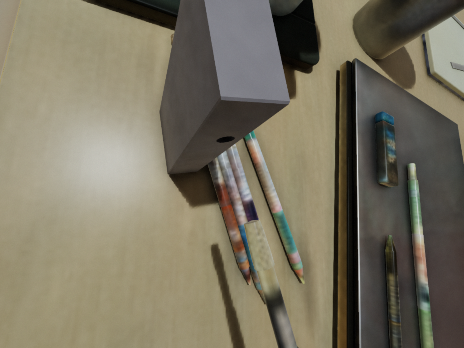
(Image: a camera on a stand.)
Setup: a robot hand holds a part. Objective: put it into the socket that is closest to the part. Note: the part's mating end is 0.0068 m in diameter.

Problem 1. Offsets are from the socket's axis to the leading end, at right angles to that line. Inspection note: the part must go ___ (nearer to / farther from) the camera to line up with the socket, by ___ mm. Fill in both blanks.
Farther from, 6 mm

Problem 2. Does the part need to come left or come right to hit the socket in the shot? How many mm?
Left, 4 mm

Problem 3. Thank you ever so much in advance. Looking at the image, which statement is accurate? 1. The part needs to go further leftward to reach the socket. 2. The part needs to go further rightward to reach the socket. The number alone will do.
1

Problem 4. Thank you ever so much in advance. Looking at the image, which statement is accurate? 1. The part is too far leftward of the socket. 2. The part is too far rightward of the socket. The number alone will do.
2

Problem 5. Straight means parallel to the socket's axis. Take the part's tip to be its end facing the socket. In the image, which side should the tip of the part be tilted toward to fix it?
Right

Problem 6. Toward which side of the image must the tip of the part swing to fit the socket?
Right

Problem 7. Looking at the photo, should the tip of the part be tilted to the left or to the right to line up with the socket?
To the right.
